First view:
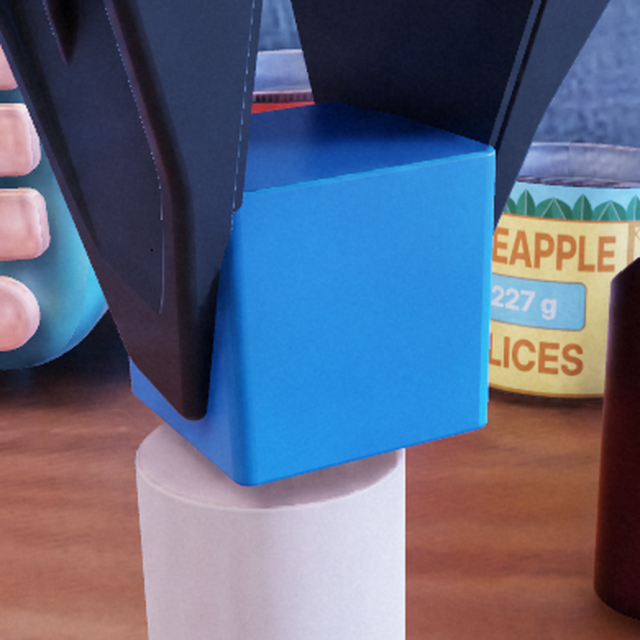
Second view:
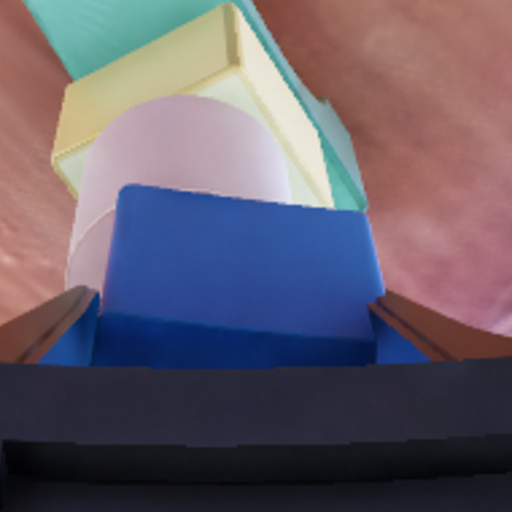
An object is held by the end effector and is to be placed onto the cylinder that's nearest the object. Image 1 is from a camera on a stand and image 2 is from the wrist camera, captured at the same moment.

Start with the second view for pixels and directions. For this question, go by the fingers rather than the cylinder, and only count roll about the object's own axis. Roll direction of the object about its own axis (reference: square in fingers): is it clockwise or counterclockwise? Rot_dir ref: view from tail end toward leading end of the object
Clockwise

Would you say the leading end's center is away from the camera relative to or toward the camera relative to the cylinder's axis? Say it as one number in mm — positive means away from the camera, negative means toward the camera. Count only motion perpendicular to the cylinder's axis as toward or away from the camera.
-0.4

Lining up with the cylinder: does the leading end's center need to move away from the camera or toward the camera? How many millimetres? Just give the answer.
0.4 mm away

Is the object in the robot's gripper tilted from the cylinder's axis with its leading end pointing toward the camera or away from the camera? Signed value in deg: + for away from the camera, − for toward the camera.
-0.6

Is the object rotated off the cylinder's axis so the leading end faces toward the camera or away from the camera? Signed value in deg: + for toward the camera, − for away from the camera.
0.6

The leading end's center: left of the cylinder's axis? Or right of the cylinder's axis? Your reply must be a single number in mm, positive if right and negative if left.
5.0

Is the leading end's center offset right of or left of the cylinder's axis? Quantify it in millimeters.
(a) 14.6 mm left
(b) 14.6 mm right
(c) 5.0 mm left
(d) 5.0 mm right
d

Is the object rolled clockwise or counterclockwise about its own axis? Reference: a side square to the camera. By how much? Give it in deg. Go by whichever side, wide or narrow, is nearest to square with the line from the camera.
10.1 deg clockwise
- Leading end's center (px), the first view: (303, 408)
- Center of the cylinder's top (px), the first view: (269, 448)
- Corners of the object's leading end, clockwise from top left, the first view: (127, 391), (354, 341), (495, 427), (240, 491)
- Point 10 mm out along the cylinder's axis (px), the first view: (266, 359)
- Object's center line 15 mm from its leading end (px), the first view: (300, 275)
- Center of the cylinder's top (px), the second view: (184, 290)
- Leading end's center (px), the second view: (226, 299)
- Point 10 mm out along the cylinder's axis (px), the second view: (183, 333)
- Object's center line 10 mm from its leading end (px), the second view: (227, 344)
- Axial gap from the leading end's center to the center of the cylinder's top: 3.0 mm
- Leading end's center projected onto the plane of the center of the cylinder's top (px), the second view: (226, 287)
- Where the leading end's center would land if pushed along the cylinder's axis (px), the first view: (304, 434)
